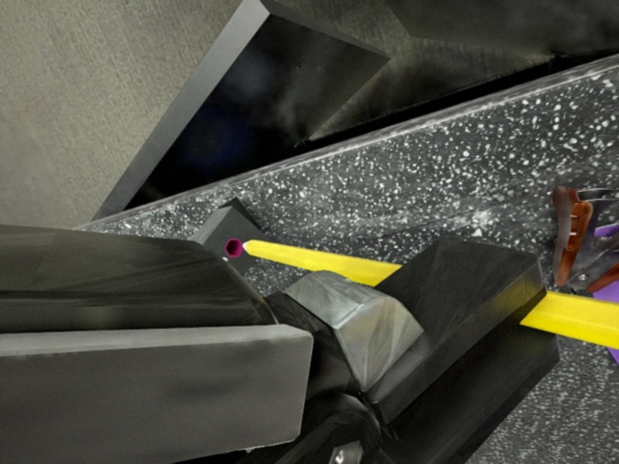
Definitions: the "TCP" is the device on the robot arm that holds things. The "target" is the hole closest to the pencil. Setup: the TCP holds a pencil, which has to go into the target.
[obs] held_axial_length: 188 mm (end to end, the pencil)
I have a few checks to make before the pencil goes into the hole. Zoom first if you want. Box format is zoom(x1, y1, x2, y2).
zoom(170, 180, 280, 290)
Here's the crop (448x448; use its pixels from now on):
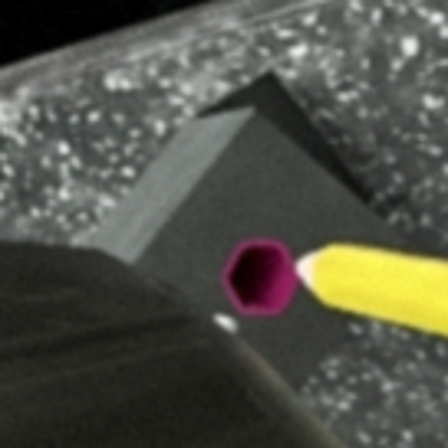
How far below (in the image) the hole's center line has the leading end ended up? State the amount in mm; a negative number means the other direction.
-1.8
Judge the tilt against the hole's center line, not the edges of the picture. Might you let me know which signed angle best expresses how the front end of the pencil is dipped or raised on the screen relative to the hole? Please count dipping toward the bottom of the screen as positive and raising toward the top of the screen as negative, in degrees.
-4°
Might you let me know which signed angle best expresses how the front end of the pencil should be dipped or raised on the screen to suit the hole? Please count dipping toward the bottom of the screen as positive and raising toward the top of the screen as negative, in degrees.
+4°
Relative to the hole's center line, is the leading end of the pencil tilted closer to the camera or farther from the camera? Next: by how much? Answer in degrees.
2° closer
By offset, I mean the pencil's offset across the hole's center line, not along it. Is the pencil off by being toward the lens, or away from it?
Toward the lens, 6.9 mm.
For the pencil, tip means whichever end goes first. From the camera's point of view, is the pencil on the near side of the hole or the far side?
The near side.
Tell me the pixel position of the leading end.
[292, 264]
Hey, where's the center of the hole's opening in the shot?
[261, 277]
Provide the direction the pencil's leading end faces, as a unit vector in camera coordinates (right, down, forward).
[-0.58, -0.06, 0.81]
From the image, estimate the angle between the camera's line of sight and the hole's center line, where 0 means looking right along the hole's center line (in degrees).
21
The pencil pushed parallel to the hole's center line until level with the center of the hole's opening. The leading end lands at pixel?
[212, 261]
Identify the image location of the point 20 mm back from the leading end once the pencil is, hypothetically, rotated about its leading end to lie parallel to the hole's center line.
[366, 267]
